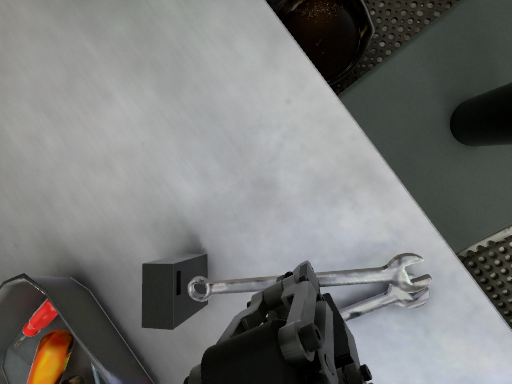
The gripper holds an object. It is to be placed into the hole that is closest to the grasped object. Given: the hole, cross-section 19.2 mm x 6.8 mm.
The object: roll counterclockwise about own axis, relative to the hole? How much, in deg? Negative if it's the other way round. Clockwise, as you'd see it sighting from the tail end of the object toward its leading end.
18

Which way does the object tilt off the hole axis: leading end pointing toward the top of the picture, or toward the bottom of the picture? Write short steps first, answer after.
Leading end at [188, 289]
50 mm back along its center line: [252, 284]
If it were straight, that would be at [252, 291]
The difference has a component of 6.8 px toward the top of the picture
At about 1.47 px/mm, that's 6.8 / 1.47 = 4.6 mm
Its tail end leans asin(4.6 / 50) = 5° that way, so its leading end points toward the bottom of the picture
Answer: Down

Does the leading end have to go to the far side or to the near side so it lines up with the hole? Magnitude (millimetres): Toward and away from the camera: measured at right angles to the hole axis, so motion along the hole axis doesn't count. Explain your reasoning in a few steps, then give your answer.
Leading end at [188, 289], hole at [178, 282]
Gap along the axis ≈ 14.5 mm
Pushed straight in, it lands at [171, 289]
Its miss has a component of 6.2 px to the near side
Scale that way ≈ 0.65 px/mm
Offset = 6.2 / 0.65 = 9.5 mm
Answer: Far side, 9.5 mm
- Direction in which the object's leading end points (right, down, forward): [-0.97, 0.14, 0.21]
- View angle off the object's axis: 63°
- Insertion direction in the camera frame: [-0.97, 0.06, 0.24]
